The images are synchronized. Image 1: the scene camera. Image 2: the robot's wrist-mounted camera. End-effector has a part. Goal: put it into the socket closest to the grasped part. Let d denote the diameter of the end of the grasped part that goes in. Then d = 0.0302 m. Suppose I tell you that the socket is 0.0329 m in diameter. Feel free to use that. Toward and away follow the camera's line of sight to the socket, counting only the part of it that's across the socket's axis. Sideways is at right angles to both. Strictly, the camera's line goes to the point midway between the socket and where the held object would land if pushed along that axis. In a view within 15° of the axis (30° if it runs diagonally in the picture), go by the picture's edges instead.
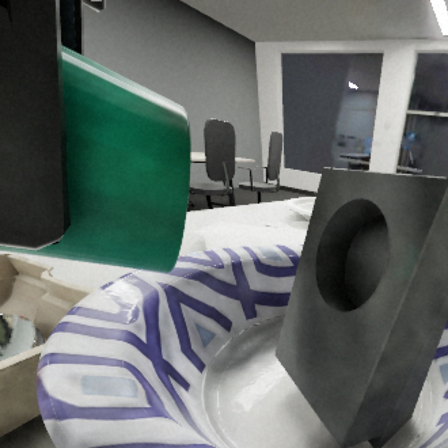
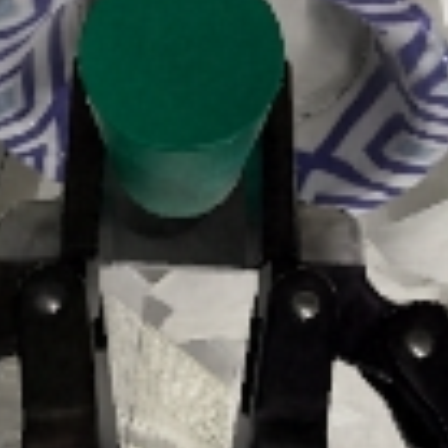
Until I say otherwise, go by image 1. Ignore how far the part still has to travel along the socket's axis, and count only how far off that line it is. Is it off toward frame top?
Yes
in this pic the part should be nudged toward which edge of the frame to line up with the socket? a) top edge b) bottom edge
b
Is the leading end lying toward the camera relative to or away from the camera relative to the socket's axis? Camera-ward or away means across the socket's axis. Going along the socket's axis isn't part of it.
away
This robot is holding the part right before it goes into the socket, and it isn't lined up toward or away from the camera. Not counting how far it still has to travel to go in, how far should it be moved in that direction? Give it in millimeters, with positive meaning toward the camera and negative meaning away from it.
+3.7 mm
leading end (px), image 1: (175, 196)
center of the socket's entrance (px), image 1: (346, 256)
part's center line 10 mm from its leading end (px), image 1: (104, 175)
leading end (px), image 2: (177, 153)
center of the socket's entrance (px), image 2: (160, 182)
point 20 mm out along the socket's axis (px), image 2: (160, 166)
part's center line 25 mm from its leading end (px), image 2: (180, 121)
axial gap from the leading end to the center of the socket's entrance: 41.9 mm
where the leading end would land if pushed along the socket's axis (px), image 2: (172, 190)
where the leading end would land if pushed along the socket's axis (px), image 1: (341, 246)
